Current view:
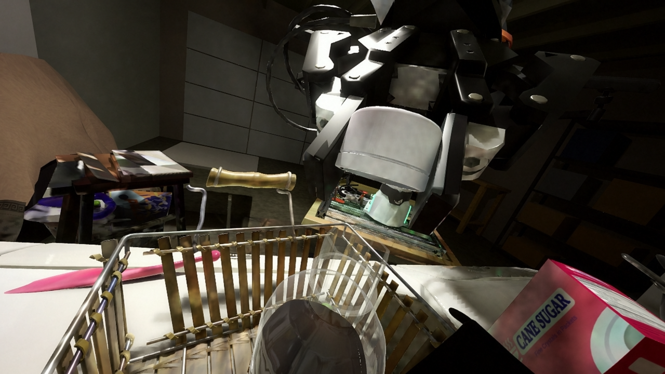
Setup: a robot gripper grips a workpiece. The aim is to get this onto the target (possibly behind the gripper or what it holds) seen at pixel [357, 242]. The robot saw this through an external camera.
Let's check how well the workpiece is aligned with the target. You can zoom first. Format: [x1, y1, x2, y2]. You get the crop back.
[270, 100, 490, 320]
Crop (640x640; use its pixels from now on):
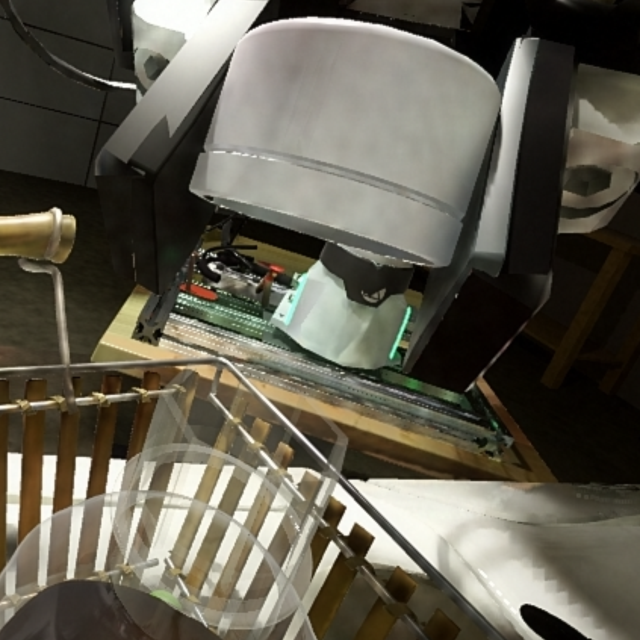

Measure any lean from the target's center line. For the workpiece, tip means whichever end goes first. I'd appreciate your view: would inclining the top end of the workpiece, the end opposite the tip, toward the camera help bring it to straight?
Yes

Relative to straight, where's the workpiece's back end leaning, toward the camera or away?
It's leaning away from the camera.

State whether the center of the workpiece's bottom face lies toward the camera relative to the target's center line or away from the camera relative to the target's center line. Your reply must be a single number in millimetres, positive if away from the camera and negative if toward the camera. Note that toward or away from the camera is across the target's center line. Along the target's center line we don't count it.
-2.8

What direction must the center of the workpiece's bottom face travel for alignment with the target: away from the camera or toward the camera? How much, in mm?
away, 2.8 mm

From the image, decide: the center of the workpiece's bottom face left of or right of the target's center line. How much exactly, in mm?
left, 1.4 mm
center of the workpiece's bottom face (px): (311, 229)
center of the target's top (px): (255, 415)
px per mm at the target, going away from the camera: 3.8
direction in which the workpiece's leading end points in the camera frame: [-0.30, 0.95, 0.04]
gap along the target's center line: 27.2 mm
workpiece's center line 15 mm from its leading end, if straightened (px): (358, 102)
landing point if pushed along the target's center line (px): (241, 420)
